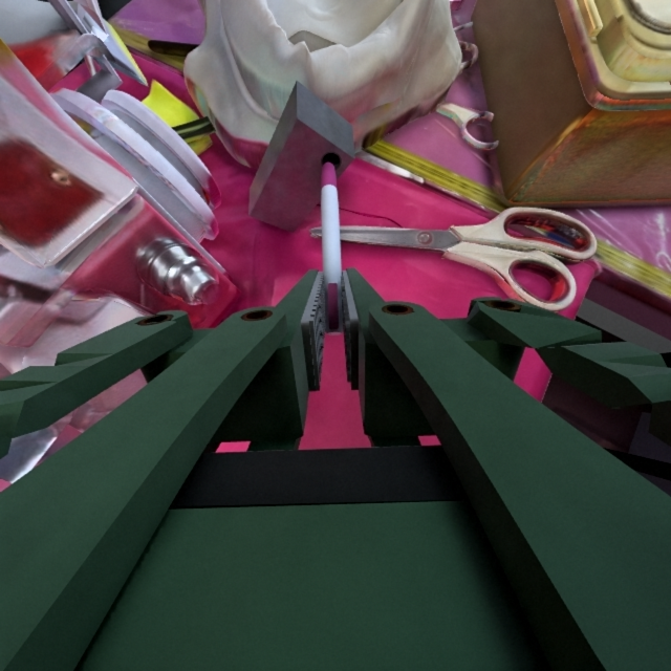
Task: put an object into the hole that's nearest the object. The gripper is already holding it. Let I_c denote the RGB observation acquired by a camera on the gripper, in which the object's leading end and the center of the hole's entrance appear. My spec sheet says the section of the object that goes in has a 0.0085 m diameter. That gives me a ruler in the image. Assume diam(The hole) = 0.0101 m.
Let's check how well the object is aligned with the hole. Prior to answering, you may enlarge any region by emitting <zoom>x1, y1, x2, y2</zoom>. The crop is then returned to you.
<zoom>270, 120, 380, 230</zoom>
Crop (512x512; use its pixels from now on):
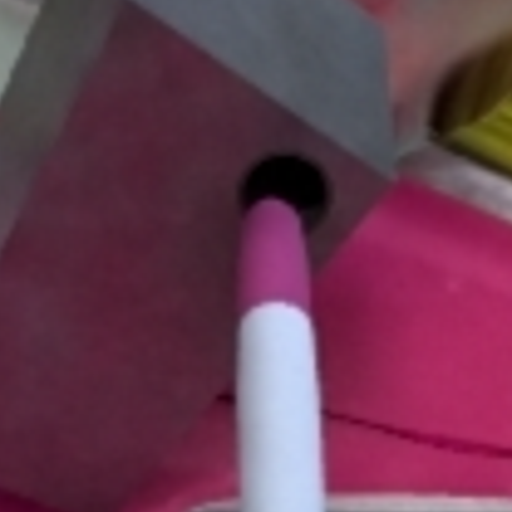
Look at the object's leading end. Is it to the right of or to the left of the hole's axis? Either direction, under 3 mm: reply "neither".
neither
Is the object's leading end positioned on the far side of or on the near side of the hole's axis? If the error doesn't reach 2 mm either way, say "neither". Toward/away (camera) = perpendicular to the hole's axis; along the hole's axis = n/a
neither
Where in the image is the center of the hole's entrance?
(285, 196)
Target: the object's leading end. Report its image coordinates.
(271, 213)
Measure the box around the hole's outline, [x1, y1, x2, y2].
[242, 155, 327, 235]
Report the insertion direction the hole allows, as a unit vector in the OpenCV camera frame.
[-0.04, -0.98, 0.21]
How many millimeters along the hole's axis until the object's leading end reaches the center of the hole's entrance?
2.7 mm
